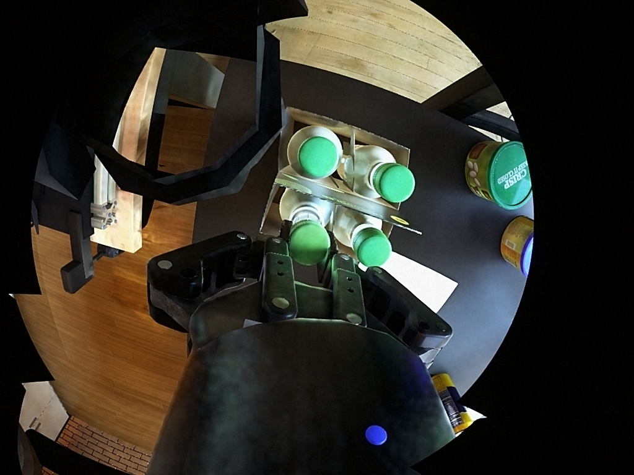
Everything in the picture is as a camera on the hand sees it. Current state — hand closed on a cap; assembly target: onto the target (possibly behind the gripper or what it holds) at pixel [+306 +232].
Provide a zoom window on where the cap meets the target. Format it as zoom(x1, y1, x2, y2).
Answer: zoom(250, 190, 350, 290)
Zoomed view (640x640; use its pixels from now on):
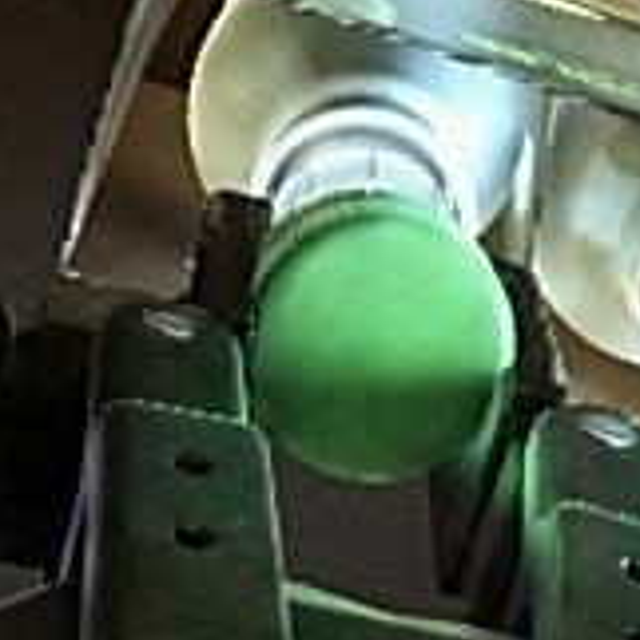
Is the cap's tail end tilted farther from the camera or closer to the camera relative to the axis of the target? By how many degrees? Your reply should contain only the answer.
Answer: 8° closer
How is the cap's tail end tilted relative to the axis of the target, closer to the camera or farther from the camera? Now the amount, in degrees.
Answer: 8° closer
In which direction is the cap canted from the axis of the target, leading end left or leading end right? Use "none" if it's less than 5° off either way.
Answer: none
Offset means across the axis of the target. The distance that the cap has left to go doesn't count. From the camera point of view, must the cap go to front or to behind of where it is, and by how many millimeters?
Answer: To front, 1 mm
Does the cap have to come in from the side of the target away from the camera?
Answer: Yes
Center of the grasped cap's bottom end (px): (365, 313)
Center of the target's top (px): (361, 275)
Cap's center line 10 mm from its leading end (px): (372, 335)
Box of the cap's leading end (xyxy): [236, 186, 494, 437]
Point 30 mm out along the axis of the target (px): (363, 384)
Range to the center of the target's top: 18.2 cm
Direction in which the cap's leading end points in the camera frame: [-0.10, -0.20, 0.97]
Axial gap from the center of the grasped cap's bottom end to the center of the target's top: 8 mm
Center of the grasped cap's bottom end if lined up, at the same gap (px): (361, 300)
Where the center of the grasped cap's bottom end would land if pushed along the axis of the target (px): (365, 288)
